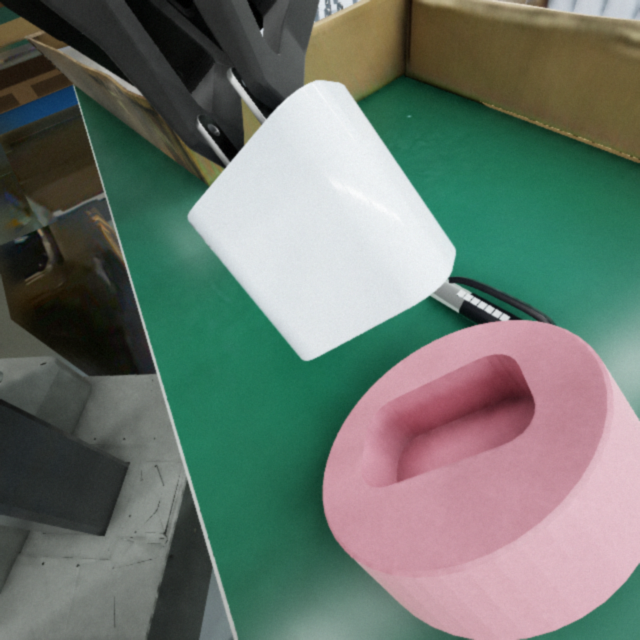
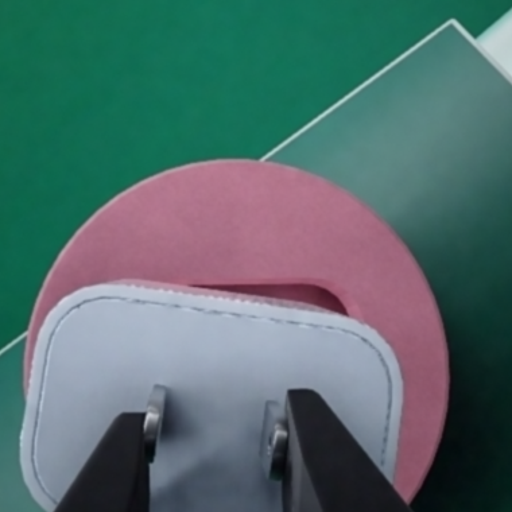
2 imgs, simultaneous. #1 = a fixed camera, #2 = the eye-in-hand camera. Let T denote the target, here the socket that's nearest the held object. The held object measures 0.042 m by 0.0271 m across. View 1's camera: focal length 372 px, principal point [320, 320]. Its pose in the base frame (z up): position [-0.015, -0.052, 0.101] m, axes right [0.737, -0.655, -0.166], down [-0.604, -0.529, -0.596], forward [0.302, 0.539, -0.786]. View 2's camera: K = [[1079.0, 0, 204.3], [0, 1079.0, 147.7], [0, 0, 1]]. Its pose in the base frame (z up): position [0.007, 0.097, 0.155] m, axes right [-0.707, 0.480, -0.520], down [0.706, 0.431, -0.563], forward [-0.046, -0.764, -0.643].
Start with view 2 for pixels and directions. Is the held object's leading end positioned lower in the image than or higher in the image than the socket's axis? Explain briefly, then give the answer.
Leading end at [208, 380], socket at [236, 368]
Gap along the axis ≈ 34.2 mm
Pushed straight in, it lands at [207, 376]
Its miss has a component of 7.5 px toward the bottom of the picture
Scale that way ≈ 5.61 px/mm
Offset = 7.5 / 5.61 = 1.3 mm
Answer: lower
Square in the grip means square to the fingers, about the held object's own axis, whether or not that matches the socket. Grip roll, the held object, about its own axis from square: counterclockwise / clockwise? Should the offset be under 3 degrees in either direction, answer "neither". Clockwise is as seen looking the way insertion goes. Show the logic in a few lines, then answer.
Across its leading end, its midline runs from [70, 361] to [346, 399]
Square in the fingers, that would run from [69, 380] to [347, 379]
So it's rolled about 8° clockwise
Answer: clockwise
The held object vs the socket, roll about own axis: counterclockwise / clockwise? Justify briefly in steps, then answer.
Across its leading end, its midline runs from [70, 361] to [346, 399]
Matched to the socket, that would run from [69, 382] to [347, 378]
So it's rolled about 9° clockwise
Answer: clockwise
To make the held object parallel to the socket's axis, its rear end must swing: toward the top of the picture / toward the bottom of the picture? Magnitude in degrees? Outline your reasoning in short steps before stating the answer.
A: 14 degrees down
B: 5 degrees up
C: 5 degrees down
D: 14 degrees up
Leading end at [208, 380]
50 mm back along its center line: [213, 431]
If it were straight, that would be at [211, 391]
The difference has a component of 40.1 px toward the bottom of the picture
At about 9.79 px/mm, that's 40.1 / 9.79 = 4.1 mm
Its rear end leans asin(4.1 / 50) = 5° that way, so its leading end points toward the top of the picture
Answer: B
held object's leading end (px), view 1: [376, 308]
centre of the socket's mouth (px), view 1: [436, 417]
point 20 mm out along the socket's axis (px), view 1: [392, 363]
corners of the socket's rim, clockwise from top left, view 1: [369, 410], [509, 344], [547, 429], [357, 496]
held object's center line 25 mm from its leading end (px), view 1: [311, 222]
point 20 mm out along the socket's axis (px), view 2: [240, 370]
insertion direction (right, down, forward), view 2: [0.00, 0.19, 0.98]
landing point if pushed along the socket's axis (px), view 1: [454, 406]
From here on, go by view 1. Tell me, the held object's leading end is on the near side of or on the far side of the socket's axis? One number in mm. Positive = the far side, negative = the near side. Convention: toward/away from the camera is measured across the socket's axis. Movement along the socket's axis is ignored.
-0.7
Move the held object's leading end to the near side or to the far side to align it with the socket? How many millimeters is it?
0.7 mm to the far side
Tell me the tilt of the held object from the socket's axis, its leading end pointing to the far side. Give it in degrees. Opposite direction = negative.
-4
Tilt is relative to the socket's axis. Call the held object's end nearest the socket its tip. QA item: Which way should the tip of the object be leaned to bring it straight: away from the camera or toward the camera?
The tip should be leaned 4° away from the camera.
